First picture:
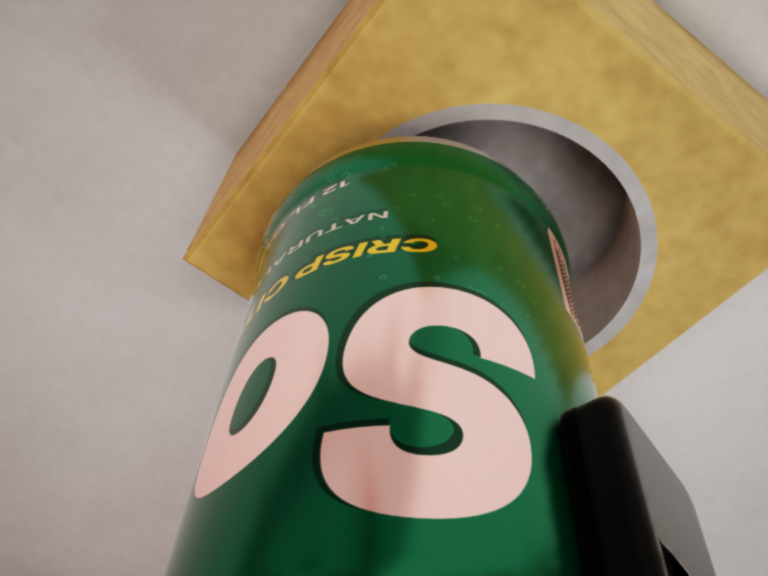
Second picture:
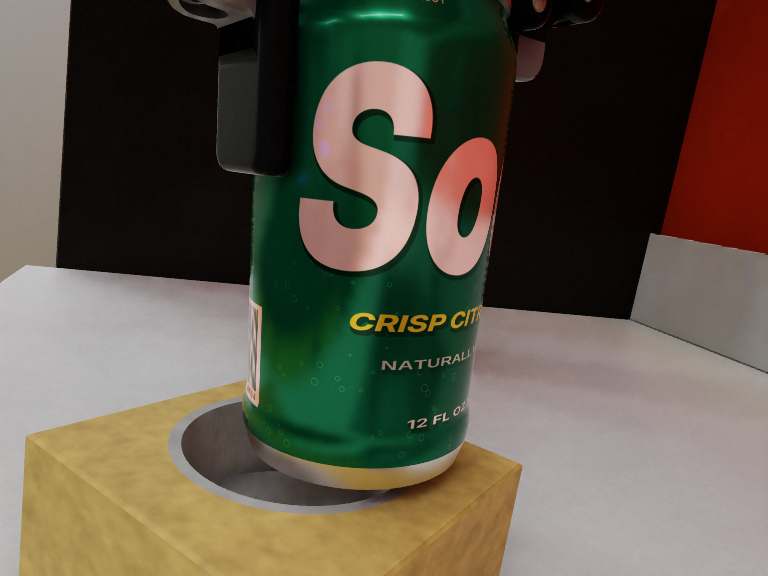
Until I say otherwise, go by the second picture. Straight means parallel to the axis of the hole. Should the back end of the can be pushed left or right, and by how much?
Right, 4°
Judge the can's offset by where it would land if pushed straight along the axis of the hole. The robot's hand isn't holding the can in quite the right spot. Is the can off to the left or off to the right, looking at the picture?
It's off to the right.
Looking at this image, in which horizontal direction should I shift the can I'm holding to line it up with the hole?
To the left.
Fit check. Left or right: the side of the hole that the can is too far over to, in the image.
Right
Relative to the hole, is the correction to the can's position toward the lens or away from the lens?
Away from the lens
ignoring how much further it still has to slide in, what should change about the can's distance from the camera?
make it farther
